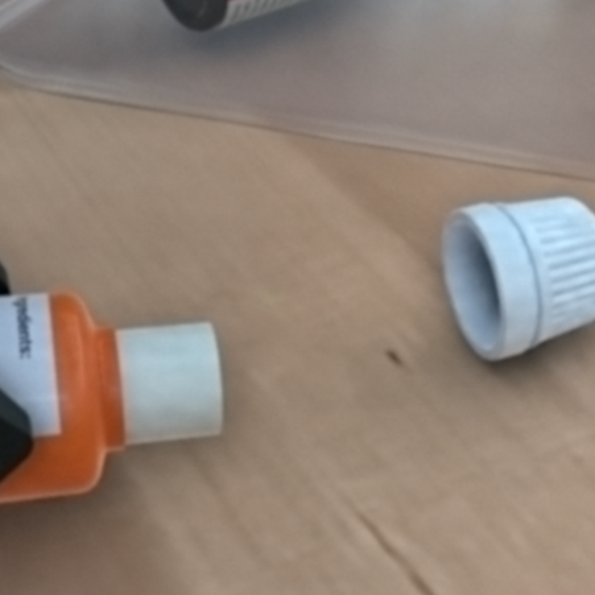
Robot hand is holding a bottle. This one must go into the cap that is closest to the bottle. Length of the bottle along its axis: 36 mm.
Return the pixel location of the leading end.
(213, 378)
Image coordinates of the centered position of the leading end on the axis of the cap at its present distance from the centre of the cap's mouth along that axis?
(195, 355)
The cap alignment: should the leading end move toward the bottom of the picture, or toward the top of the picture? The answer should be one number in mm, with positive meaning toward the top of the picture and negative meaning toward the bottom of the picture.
2.7
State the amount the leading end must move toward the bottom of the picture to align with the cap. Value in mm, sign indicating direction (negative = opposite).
-2.7
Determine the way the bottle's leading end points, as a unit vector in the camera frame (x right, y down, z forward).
[0.94, -0.08, 0.32]
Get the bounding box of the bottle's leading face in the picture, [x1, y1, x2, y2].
[206, 322, 222, 433]
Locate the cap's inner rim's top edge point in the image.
(456, 222)
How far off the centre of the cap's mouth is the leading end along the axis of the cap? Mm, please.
31.1 mm
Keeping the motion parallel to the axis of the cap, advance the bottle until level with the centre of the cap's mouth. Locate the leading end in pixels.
(503, 303)
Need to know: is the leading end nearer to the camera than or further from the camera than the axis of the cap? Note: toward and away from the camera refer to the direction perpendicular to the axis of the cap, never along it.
Nearer
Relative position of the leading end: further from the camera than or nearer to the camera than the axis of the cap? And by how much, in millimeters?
7.6 mm nearer
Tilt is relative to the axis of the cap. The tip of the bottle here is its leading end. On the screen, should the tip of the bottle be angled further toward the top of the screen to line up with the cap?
Yes
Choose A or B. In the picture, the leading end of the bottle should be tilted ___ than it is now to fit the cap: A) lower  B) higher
B
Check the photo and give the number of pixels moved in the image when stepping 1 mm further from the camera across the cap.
3.2
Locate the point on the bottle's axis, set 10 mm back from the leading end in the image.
(106, 388)
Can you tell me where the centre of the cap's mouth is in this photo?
(472, 285)
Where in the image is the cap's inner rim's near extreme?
(495, 279)
